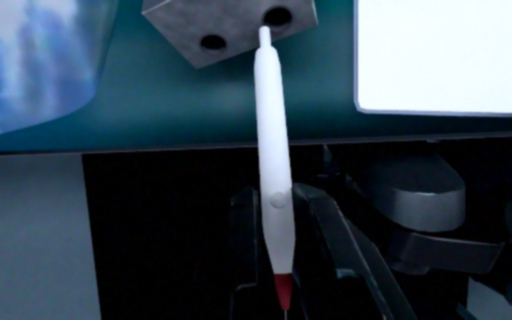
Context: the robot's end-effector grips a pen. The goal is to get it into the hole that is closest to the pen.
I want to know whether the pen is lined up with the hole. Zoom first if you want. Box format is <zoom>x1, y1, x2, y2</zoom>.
<zoom>200, 0, 340, 140</zoom>
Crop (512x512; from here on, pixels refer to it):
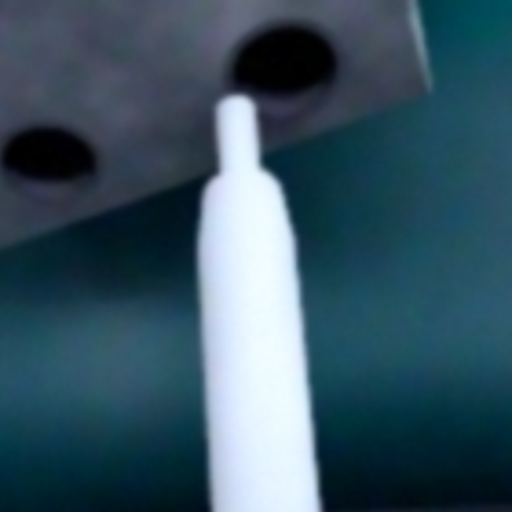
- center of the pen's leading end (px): (235, 111)
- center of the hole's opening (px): (284, 73)
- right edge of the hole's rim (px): (337, 66)
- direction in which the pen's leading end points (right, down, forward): [-0.04, -0.94, 0.35]
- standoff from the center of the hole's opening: 0.3 cm
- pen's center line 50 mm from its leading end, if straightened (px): (259, 444)
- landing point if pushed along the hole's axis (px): (234, 92)

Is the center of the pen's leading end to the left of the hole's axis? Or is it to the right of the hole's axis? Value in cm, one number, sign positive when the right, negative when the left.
-0.7

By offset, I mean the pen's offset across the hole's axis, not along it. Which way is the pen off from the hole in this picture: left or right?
left

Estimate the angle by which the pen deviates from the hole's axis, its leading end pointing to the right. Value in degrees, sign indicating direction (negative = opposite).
0.0

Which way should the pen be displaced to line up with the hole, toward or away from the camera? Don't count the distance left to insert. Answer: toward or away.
toward

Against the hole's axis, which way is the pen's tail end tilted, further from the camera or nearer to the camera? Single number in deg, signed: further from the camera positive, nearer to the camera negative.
1.3
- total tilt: 1.3 degrees
